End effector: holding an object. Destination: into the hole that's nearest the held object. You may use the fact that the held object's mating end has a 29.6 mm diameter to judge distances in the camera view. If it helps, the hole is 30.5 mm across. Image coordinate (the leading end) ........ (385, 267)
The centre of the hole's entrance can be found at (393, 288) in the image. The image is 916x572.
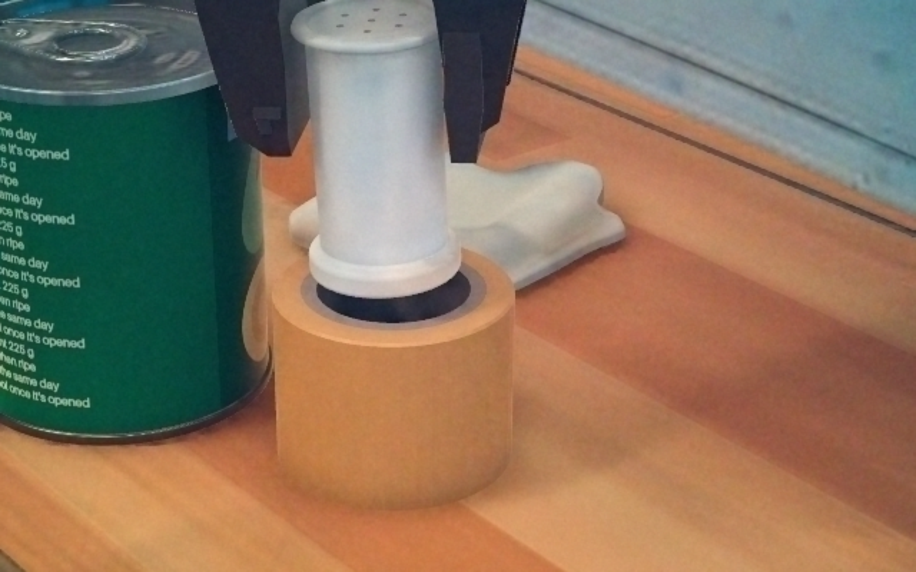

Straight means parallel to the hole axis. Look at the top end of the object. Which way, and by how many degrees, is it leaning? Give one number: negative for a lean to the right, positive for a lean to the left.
+3°
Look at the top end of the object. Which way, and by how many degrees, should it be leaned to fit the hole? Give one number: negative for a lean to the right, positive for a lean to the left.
-3°
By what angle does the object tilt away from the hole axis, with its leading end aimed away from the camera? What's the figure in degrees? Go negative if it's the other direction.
0
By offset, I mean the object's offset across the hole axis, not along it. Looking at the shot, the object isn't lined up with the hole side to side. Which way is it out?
Left
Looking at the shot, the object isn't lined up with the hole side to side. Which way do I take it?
Right
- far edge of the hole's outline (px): (393, 255)
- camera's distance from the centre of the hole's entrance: 39.7 cm
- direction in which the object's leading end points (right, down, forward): [0.04, 0.90, 0.43]
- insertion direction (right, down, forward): [-0.01, 0.90, 0.44]
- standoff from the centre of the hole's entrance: 5.5 mm
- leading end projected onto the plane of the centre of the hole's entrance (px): (386, 292)
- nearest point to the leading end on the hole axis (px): (393, 262)
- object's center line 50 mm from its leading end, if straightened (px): (383, 22)
